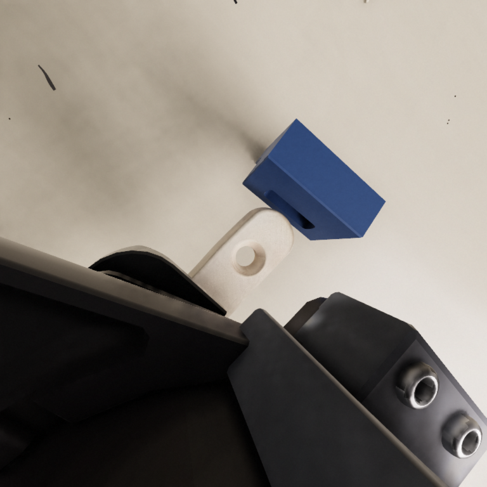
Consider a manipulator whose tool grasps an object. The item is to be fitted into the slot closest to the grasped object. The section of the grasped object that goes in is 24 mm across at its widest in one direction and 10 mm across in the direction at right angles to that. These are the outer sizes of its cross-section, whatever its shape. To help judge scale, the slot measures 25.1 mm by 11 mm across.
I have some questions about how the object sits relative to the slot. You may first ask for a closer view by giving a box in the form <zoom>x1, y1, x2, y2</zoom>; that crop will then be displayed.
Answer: <zoom>170, 160, 360, 350</zoom>
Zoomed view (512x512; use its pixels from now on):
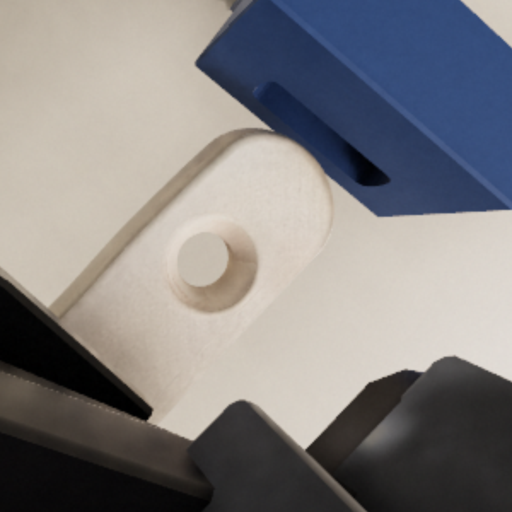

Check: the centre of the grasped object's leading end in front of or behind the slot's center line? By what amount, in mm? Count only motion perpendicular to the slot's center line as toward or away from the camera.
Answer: 2.2 mm behind

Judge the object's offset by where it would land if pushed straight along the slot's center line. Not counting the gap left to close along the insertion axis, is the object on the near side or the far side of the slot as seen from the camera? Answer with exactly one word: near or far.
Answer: far

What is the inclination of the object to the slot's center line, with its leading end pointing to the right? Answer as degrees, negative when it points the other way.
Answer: +9

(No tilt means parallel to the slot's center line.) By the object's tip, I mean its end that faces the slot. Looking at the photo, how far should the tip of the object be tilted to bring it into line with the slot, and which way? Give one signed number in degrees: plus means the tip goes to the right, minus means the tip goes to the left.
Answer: -9°

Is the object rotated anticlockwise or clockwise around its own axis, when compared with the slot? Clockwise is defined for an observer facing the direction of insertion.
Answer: Clockwise

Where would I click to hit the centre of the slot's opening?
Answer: (320, 136)

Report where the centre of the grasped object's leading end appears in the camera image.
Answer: (306, 155)

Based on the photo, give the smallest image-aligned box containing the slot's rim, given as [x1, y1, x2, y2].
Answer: [248, 77, 396, 188]

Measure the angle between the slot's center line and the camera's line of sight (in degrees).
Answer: 70

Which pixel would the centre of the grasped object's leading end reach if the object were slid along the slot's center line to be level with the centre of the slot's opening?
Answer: (317, 140)

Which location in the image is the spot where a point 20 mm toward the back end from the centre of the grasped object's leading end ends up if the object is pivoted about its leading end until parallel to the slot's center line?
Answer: (233, 256)

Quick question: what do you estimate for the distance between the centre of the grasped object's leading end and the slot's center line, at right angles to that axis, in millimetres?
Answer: 2.2
